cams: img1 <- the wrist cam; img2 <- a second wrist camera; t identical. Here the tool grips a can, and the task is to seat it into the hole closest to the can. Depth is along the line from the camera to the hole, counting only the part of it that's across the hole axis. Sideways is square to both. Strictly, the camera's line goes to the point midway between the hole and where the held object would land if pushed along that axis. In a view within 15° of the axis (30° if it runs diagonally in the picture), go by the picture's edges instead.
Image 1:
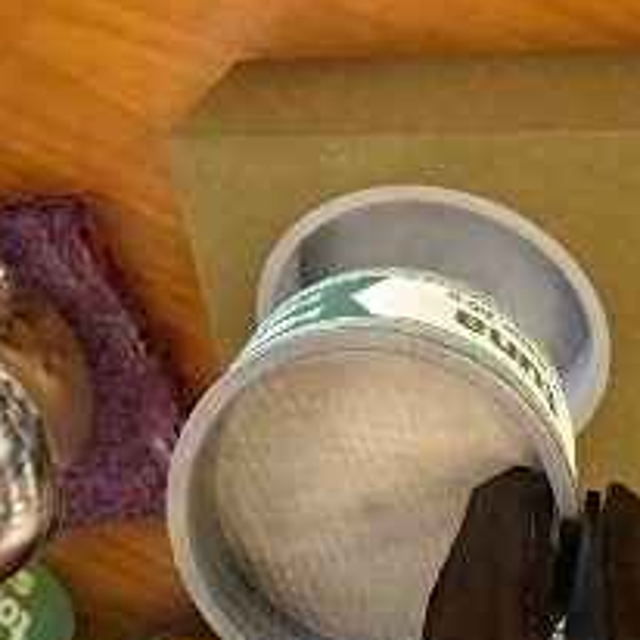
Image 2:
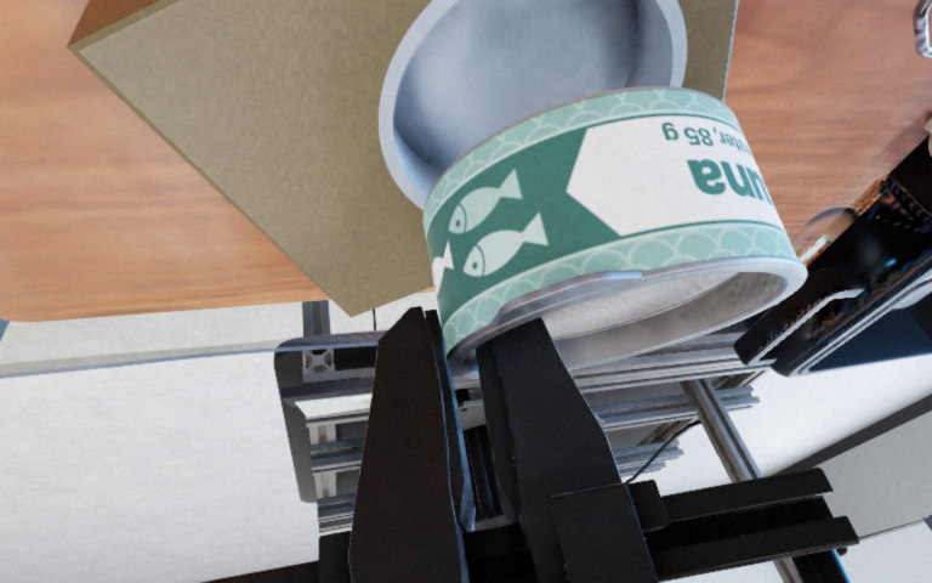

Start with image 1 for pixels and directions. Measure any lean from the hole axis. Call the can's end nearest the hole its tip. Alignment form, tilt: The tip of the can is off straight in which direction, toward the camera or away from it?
The tip is off straight by 16.1° away from the camera.
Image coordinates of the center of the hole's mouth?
(428, 342)
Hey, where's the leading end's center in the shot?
(398, 430)
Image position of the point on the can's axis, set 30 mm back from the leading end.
(370, 524)
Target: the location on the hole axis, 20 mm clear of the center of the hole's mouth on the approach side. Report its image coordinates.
(407, 409)
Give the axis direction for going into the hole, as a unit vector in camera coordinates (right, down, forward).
[0.20, -0.44, 0.88]
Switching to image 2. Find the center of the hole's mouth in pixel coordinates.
(533, 120)
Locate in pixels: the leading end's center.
(571, 192)
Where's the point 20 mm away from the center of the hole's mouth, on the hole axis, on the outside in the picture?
(560, 174)
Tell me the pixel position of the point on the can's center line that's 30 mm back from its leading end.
(611, 327)
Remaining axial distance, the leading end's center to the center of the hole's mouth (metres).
0.0259 m
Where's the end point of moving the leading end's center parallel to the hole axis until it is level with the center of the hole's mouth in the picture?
(535, 120)
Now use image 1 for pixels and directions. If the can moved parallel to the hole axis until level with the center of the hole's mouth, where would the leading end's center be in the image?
(426, 341)
